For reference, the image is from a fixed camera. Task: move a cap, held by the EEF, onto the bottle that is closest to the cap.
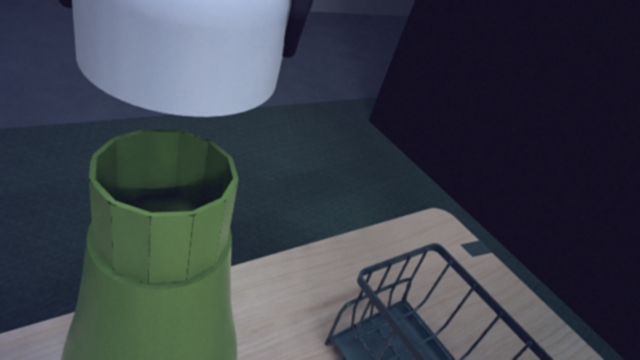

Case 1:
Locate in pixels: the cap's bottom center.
(183, 64)
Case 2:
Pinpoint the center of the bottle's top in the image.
(167, 168)
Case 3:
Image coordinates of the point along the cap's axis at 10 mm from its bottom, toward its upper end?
(186, 22)
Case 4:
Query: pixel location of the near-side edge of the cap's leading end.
(180, 116)
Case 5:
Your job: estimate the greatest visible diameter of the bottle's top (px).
150
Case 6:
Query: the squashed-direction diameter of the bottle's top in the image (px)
88
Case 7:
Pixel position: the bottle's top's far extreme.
(170, 128)
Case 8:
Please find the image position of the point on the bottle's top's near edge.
(163, 217)
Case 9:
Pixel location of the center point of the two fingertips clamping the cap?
(181, 14)
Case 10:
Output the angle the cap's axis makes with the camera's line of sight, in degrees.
63
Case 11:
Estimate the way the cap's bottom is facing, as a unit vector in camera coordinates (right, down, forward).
[-0.25, 0.76, 0.61]
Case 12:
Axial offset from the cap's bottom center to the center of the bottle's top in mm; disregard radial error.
30 mm
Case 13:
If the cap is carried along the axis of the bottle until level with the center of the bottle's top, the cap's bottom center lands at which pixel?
(176, 165)
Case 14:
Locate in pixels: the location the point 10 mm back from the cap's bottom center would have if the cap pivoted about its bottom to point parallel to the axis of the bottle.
(186, 21)
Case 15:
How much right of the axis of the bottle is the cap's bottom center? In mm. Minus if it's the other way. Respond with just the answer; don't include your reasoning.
+2
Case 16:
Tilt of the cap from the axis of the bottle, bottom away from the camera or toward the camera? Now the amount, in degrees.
1° away
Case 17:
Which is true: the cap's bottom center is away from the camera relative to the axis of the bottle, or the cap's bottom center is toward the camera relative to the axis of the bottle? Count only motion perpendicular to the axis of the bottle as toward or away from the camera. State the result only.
away
